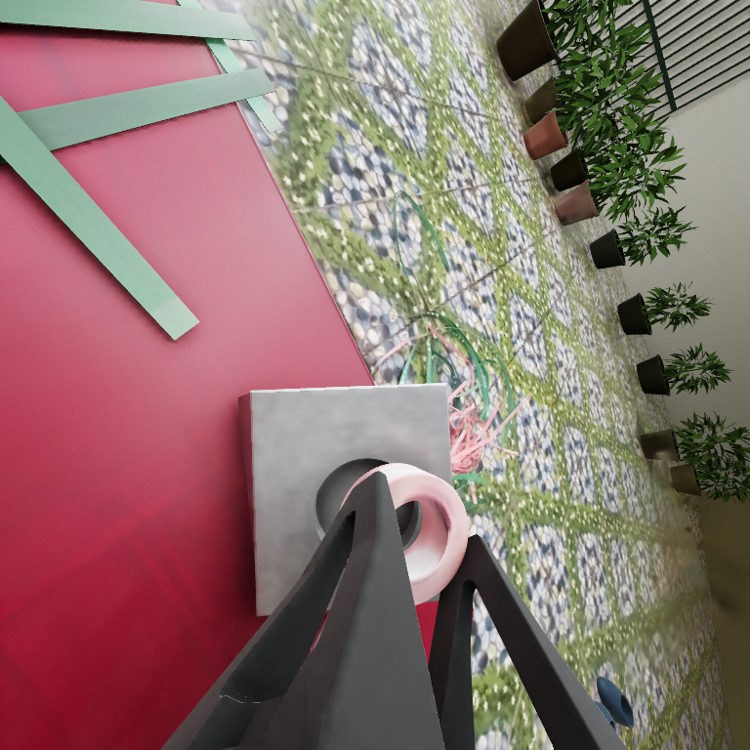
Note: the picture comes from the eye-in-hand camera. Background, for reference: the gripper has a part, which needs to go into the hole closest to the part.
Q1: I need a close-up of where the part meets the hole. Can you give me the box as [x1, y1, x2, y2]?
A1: [250, 390, 470, 610]
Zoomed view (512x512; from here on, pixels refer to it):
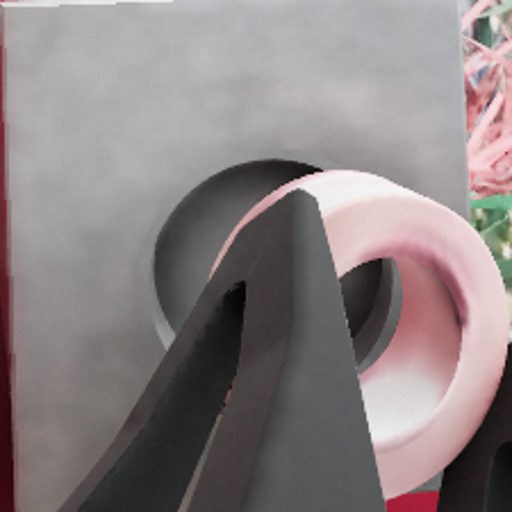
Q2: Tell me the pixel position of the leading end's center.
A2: (331, 305)
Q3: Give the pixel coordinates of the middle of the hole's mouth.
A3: (271, 282)
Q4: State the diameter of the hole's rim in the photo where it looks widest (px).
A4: 249 px
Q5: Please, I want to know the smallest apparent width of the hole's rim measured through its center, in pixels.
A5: 241 px
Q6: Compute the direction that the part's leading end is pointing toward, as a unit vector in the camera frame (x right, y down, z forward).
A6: [-0.36, 0.03, 0.93]
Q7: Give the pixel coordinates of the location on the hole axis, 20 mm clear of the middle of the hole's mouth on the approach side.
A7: (277, 323)
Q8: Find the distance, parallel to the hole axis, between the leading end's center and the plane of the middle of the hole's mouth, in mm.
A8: 20.8 mm
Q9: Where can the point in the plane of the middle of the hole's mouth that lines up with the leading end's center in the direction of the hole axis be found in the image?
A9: (318, 265)
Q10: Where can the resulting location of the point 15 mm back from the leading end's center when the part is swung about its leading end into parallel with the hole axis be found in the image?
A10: (344, 342)
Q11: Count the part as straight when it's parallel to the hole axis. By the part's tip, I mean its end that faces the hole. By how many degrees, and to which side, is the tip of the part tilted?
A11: 17° to the left
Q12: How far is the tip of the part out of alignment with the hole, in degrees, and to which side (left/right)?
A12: 17 degrees, left
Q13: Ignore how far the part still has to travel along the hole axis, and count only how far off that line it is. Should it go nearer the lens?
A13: No
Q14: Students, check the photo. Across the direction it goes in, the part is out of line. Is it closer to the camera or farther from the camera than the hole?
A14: Closer
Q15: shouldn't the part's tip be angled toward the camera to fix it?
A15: no
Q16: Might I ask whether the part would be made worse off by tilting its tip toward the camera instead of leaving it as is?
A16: Yes
